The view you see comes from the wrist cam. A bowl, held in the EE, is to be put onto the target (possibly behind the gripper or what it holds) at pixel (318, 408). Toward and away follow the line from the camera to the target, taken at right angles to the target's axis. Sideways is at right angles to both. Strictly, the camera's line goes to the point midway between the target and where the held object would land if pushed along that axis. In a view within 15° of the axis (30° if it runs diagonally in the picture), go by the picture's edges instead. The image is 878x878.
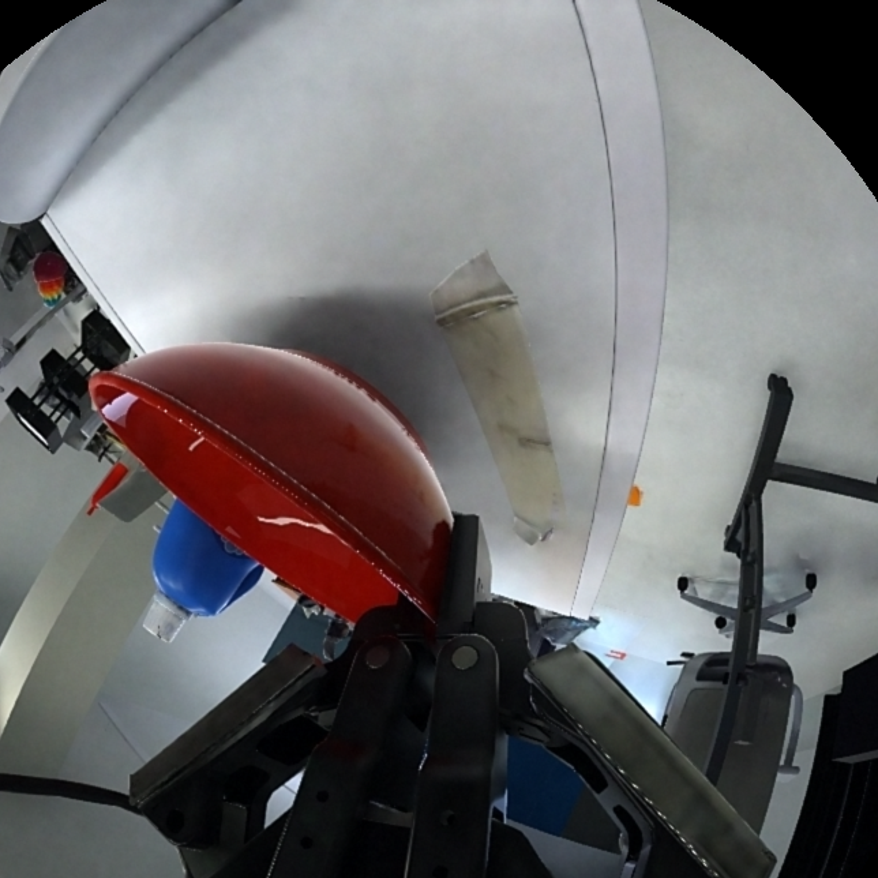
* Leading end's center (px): (337, 436)
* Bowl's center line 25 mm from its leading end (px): (300, 484)
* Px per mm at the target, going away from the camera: 1.2
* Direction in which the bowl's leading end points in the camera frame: [0.52, -0.79, 0.32]
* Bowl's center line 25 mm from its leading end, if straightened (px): (303, 484)
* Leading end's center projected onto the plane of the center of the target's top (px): (353, 413)
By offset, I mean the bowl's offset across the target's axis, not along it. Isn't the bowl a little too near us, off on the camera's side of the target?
Yes
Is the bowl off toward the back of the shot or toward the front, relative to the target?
Toward the front
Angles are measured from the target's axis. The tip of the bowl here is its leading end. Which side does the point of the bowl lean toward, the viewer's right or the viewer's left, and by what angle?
The viewer's right, 2.7°
